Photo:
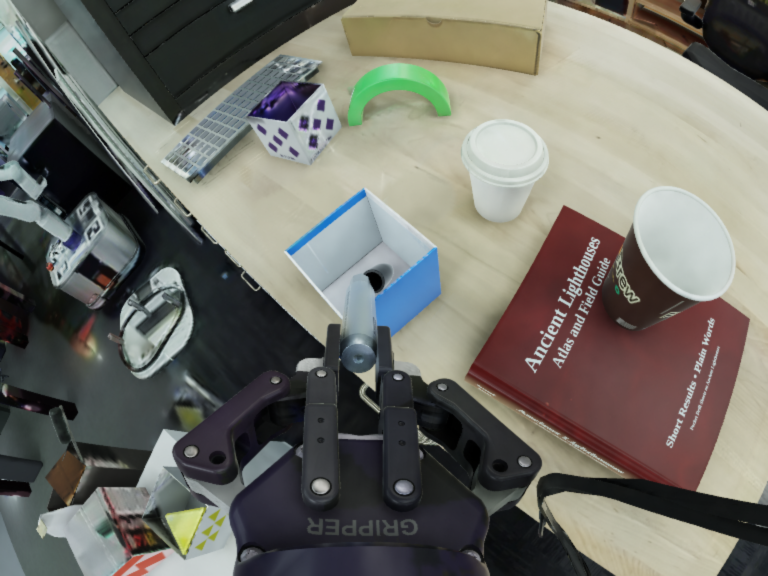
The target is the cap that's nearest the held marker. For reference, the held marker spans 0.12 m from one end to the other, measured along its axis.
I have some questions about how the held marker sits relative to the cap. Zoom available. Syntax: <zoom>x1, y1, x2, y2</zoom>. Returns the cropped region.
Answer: <zoom>310, 230, 410, 330</zoom>
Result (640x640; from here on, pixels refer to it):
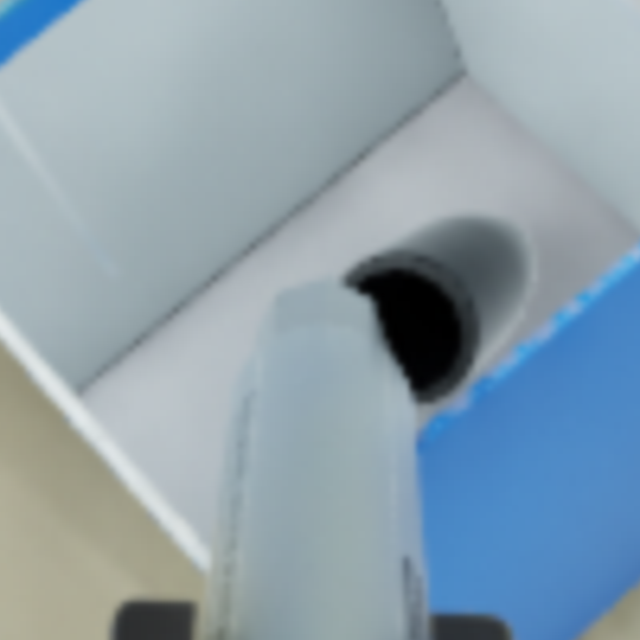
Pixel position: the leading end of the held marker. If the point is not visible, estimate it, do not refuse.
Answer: (321, 340)
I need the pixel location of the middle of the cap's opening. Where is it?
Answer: (400, 331)
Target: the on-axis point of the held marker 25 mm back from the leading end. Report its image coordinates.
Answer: (318, 411)
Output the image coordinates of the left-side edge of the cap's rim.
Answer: (338, 327)
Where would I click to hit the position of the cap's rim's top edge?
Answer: (399, 268)
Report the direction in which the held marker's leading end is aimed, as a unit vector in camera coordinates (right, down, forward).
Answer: [-0.05, -0.34, 0.94]
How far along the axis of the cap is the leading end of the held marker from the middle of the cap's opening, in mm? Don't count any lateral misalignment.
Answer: 36 mm
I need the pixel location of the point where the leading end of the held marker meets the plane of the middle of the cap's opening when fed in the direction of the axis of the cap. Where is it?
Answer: (407, 279)
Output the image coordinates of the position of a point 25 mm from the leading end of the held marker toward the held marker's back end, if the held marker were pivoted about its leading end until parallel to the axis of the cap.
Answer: (249, 391)
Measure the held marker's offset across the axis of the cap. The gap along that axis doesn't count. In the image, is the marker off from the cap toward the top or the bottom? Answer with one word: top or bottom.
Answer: top
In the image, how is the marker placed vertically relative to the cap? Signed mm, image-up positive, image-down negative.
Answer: +8 mm
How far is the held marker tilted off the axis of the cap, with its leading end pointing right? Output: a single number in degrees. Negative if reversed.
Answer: -18.2
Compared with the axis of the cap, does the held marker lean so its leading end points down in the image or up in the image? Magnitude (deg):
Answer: 5.0° up
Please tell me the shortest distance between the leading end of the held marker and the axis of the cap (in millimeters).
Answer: 8
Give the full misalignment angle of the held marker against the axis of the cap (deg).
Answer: 18.9
